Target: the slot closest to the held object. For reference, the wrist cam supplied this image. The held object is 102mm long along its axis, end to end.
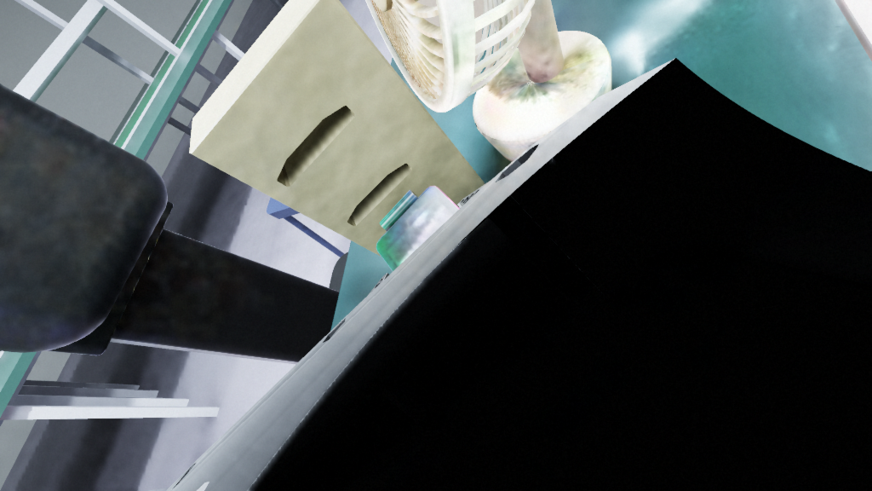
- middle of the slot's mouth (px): (377, 194)
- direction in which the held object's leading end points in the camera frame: [-0.59, -0.66, 0.47]
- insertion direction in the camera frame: [-0.43, -0.64, 0.63]
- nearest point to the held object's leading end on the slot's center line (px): (387, 210)
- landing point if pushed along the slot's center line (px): (386, 191)

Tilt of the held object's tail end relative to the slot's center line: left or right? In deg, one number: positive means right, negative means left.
8

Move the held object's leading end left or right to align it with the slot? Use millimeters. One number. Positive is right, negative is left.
-5.6

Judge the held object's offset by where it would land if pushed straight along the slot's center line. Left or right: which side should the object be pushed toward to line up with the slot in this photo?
left

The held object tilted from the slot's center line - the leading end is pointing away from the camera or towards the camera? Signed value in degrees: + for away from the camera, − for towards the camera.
-11

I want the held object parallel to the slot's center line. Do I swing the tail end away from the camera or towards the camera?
towards
